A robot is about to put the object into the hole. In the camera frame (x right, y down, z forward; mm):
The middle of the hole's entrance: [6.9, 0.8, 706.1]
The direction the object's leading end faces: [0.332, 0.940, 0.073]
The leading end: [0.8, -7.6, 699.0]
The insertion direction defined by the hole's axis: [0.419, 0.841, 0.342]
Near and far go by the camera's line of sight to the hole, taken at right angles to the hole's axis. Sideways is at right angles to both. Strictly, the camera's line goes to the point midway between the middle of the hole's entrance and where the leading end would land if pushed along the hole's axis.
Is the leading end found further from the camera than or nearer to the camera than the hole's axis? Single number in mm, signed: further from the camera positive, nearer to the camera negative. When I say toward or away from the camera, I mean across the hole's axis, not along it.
-3.1

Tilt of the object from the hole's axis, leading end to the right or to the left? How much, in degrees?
6.9° left

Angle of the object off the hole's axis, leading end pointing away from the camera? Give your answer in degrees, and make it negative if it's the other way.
-15.8

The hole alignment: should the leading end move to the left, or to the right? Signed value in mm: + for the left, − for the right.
-1.7
